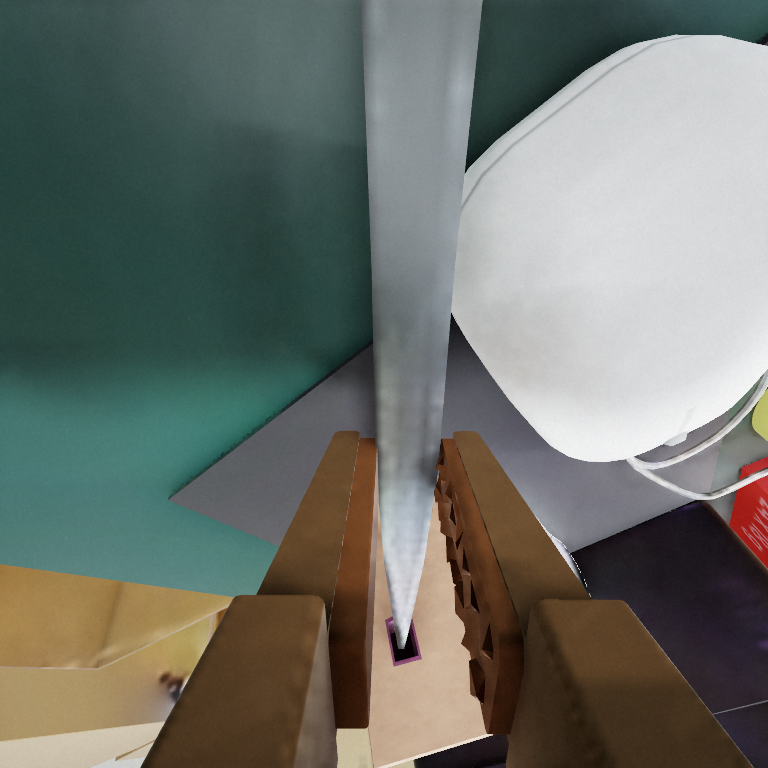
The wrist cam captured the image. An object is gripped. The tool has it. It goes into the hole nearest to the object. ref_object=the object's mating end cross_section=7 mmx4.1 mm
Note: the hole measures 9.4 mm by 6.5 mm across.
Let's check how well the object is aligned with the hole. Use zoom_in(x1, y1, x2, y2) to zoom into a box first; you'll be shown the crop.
zoom_in(350, 540, 470, 660)
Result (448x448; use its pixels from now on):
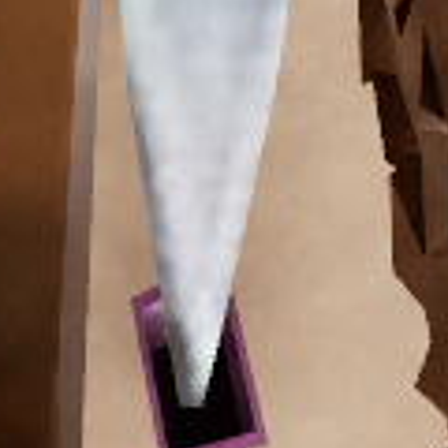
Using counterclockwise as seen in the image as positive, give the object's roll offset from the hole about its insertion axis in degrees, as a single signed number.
-13
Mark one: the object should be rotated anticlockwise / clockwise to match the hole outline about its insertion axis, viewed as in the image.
anticlockwise
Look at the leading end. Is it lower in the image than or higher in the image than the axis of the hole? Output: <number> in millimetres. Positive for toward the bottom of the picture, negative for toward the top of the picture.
-1
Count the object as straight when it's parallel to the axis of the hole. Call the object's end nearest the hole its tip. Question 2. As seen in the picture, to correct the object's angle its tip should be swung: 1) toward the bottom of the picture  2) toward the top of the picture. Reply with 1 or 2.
2
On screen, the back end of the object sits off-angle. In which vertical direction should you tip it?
Down
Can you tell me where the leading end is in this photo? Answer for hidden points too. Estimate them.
(189, 351)
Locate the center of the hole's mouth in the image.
(196, 365)
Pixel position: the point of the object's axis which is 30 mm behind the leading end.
(196, 128)
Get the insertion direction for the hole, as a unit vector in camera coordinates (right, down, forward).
[0.04, 0.71, 0.70]
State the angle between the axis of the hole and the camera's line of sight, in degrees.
11 degrees
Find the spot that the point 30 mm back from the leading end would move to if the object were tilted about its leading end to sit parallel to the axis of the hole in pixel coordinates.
(187, 228)
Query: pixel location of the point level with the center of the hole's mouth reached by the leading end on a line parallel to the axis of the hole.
(189, 356)
